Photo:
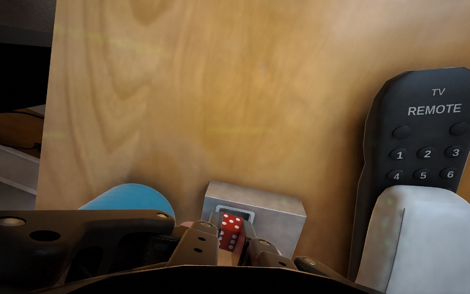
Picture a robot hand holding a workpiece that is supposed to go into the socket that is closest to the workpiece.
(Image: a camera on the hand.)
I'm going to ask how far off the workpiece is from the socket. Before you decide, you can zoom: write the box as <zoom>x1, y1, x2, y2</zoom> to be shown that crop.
<zoom>170, 180, 270, 280</zoom>
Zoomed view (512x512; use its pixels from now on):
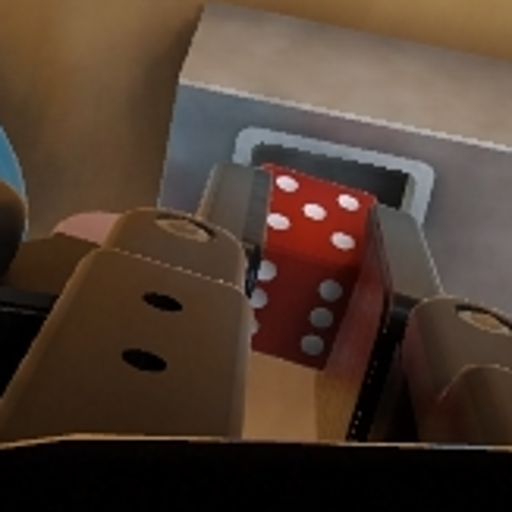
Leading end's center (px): (304, 226)
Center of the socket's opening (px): (320, 226)
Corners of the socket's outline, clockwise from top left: (252, 139), (419, 174), (385, 308), (225, 275)
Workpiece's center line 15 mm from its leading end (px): (289, 305)
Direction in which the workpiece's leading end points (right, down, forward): [0.09, -0.27, 0.96]
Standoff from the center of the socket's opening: 3.5 mm
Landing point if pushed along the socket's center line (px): (307, 208)
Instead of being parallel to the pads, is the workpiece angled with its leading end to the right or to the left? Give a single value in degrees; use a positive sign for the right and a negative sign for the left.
1
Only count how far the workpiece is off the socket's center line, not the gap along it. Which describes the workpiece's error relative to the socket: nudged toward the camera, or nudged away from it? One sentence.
It's nudged toward the camera.
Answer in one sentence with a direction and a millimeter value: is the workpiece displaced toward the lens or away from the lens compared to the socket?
It is displaced 2.3 mm toward the lens.
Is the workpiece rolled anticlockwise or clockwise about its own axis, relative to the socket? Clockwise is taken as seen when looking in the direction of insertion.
Clockwise
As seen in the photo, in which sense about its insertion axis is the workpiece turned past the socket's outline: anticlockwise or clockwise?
clockwise
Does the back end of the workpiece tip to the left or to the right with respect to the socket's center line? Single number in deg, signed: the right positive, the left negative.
-1
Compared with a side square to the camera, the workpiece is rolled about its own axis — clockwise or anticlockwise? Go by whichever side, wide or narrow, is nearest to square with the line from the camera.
Clockwise
